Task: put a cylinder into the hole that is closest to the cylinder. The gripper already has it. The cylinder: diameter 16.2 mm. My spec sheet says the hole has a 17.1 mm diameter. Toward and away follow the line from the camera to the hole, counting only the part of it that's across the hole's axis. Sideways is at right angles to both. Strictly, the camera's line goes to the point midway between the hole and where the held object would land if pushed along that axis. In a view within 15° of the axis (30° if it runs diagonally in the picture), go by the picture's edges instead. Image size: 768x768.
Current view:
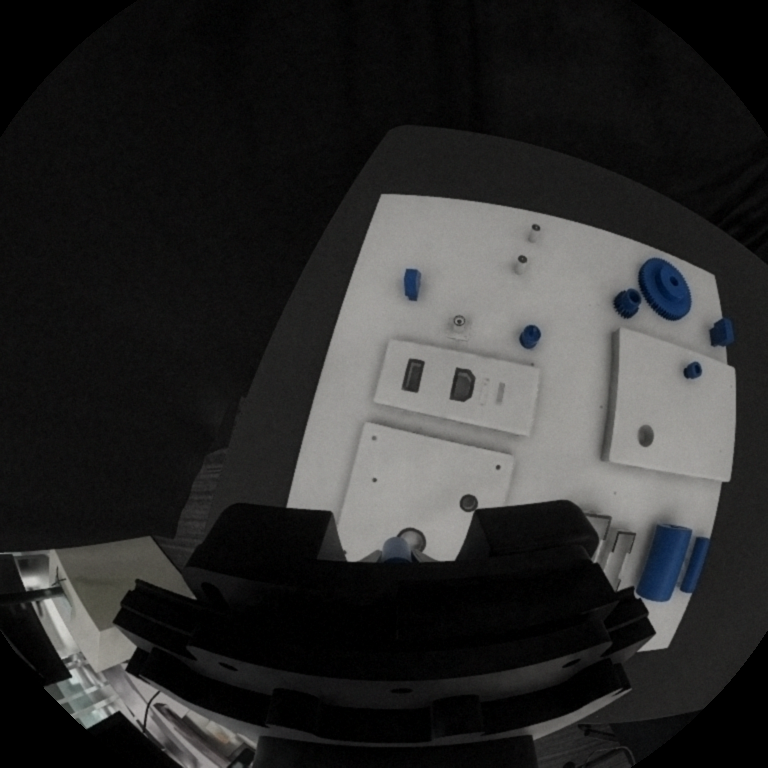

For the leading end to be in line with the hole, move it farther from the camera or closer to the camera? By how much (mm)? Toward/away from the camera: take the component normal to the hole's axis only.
Farther, 3.2 mm
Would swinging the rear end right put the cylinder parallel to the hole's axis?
No
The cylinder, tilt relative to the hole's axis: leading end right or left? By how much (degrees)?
Left, 7°
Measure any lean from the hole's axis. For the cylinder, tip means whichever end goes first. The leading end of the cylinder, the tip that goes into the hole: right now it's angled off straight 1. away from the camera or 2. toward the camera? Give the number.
1
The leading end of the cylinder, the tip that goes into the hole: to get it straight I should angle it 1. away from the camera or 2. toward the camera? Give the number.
2
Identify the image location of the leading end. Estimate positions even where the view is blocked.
[396, 549]
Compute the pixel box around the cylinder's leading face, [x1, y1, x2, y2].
[382, 536, 409, 561]
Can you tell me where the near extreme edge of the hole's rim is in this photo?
[416, 532]
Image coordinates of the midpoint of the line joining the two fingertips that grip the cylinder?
[395, 556]
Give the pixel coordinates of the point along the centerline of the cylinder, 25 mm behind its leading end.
[396, 559]
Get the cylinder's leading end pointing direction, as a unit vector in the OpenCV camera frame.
[0.03, 0.29, 0.96]
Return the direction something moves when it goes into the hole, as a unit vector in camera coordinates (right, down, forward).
[0.20, 0.22, 0.96]
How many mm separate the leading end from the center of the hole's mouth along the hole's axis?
35.9 mm
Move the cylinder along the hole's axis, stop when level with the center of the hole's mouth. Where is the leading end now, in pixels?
[404, 534]
